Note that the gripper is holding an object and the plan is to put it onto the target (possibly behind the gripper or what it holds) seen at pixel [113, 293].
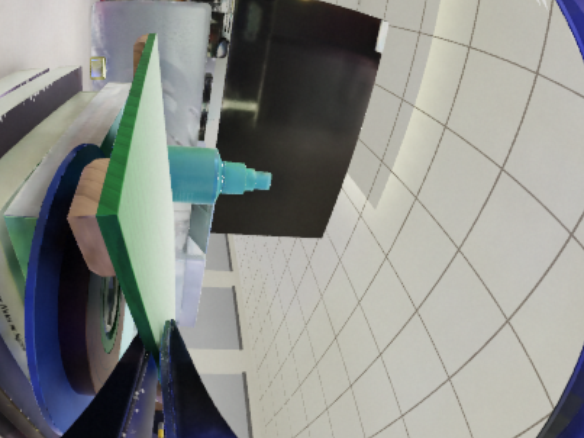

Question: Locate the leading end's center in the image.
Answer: [141, 219]

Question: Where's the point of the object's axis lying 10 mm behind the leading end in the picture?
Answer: [163, 217]

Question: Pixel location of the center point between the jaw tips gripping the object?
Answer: [154, 327]

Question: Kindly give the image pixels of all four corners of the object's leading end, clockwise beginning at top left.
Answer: [136, 36], [160, 219], [157, 402], [63, 218]

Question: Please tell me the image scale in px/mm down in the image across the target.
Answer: 2.2

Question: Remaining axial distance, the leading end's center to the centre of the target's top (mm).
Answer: 11.1 mm

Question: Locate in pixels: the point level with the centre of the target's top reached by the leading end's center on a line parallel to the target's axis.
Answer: [116, 217]

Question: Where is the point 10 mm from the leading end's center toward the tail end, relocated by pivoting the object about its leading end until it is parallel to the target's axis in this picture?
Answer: [163, 220]

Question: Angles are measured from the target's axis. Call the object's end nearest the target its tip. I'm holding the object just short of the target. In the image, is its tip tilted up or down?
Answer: Down

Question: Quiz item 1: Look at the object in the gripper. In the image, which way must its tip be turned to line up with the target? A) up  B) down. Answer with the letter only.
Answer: A

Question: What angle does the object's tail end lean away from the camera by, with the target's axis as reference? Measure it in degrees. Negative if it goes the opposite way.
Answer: -4

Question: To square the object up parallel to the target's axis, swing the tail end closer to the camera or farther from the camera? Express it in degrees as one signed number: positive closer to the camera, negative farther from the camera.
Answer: -4

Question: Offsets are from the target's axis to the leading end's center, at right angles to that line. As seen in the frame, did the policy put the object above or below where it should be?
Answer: Above

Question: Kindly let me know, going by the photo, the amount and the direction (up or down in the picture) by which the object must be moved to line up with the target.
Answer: Down, 33.9 mm
